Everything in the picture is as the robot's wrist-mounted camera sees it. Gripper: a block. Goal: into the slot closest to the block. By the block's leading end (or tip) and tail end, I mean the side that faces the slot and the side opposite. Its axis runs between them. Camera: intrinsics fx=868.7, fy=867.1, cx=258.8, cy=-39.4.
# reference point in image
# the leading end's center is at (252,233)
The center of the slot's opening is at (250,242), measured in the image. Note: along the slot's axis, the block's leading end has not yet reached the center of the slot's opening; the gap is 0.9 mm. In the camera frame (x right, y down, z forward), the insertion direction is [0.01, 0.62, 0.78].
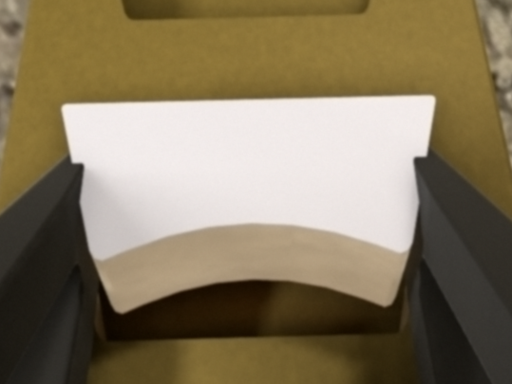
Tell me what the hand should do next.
It's lined up and straight, so slide it straight in.
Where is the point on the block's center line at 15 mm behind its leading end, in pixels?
(250,184)
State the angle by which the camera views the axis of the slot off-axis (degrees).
21°
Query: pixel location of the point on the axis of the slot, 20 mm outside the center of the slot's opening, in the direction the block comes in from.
(246,180)
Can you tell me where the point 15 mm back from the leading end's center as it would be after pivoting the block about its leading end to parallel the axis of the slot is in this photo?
(249,188)
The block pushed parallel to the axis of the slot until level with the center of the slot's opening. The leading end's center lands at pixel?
(252,236)
